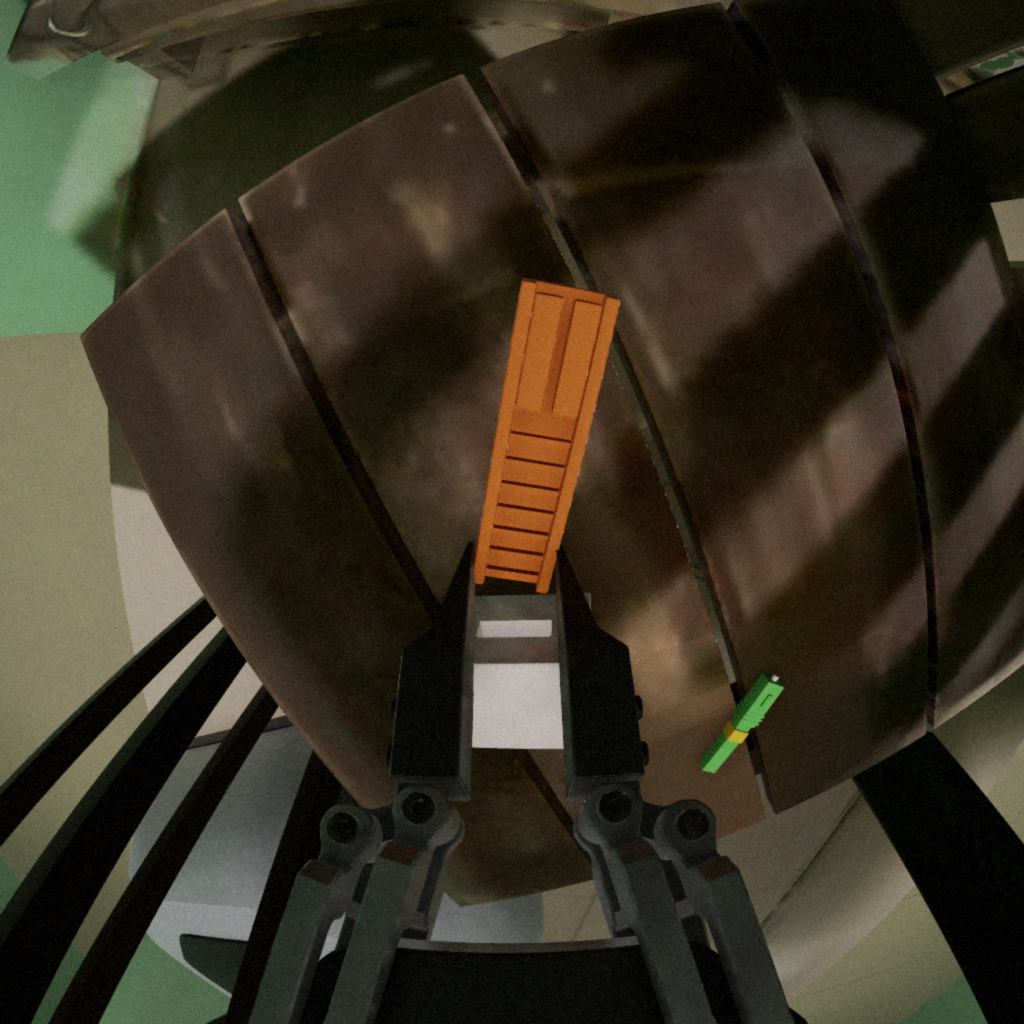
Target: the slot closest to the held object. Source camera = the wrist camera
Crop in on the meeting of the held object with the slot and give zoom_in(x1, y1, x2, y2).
zoom_in(230, 330, 600, 700)
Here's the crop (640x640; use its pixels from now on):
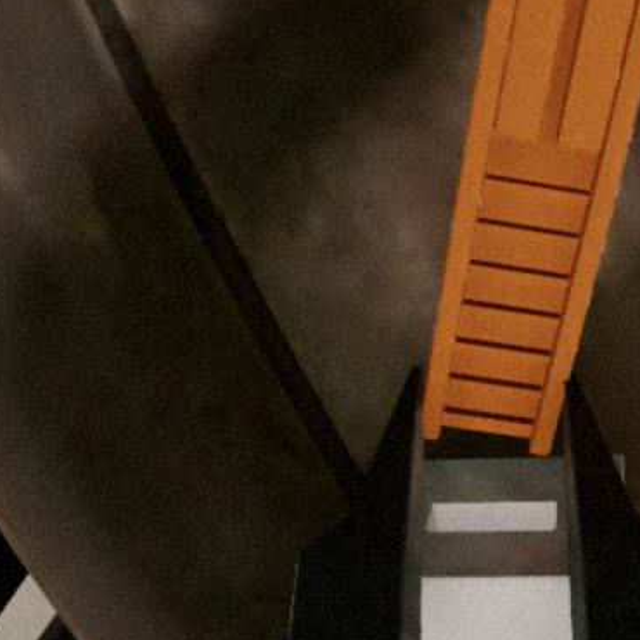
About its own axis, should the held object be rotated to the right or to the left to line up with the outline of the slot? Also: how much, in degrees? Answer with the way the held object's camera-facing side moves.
left, 4°
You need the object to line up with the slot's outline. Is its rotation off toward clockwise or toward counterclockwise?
It's off toward counterclockwise.
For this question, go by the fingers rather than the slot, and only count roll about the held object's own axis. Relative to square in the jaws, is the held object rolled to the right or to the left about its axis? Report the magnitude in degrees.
left, 1°
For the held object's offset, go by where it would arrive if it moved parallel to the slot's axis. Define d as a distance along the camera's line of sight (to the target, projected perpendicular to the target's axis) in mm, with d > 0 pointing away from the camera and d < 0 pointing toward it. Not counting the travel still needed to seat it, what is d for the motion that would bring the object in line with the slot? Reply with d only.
-2
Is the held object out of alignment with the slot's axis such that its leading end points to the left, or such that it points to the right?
left
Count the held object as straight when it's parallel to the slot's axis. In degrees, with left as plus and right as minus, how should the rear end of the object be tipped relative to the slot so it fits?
+15°
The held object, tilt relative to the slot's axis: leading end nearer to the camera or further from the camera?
further
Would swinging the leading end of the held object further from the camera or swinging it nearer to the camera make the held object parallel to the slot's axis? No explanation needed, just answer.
nearer
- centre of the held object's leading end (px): [484, 435]
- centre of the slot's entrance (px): [491, 516]
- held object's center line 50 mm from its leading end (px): [552, 107]
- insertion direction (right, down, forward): [0.11, 0.87, 0.48]
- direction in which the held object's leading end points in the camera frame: [-0.16, 0.84, 0.52]
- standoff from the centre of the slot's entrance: 14 mm
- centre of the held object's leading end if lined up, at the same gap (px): [481, 444]
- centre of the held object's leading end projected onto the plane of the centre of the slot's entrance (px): [493, 507]
